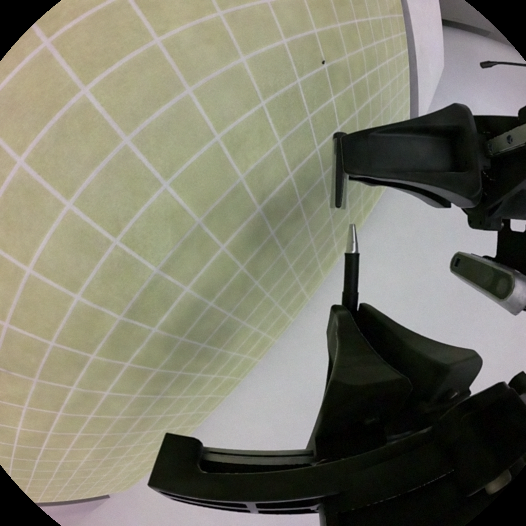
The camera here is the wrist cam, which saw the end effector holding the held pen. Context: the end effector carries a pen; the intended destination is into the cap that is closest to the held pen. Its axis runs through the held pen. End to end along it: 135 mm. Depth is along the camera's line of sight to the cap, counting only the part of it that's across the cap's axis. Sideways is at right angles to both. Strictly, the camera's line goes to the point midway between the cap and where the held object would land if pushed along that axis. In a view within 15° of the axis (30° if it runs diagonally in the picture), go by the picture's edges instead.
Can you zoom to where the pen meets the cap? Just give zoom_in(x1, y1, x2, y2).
zoom_in(300, 190, 400, 290)
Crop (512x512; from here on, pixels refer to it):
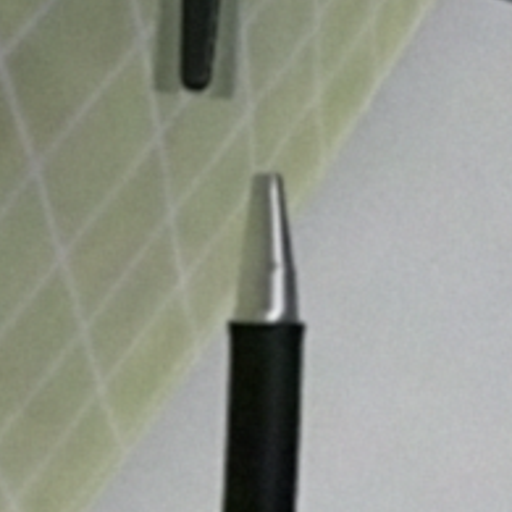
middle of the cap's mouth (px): (193,95)
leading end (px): (267,173)
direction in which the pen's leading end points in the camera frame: [0.00, -1.00, -0.09]
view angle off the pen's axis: 85 deg
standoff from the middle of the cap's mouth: 7.4 mm
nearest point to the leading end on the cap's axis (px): (188,163)
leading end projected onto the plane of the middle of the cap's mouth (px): (273,102)

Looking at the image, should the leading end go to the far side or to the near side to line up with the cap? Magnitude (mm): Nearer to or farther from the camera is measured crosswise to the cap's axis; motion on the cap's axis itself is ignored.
Can't tell exactly from this view: somewhere between 14.0 mm to the near side and 9.0 mm to the far side. A closer look or another angle would help.

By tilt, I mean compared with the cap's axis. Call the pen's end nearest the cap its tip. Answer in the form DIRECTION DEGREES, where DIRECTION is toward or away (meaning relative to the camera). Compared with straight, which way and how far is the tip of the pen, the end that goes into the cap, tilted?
away 6

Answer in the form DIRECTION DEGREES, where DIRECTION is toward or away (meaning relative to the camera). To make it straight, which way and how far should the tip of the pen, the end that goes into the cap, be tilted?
toward 6

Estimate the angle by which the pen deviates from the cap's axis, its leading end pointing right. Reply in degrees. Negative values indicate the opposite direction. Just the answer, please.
-6

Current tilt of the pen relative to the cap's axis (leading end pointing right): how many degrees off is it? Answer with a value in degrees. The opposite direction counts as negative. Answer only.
-6
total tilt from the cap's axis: 9 deg
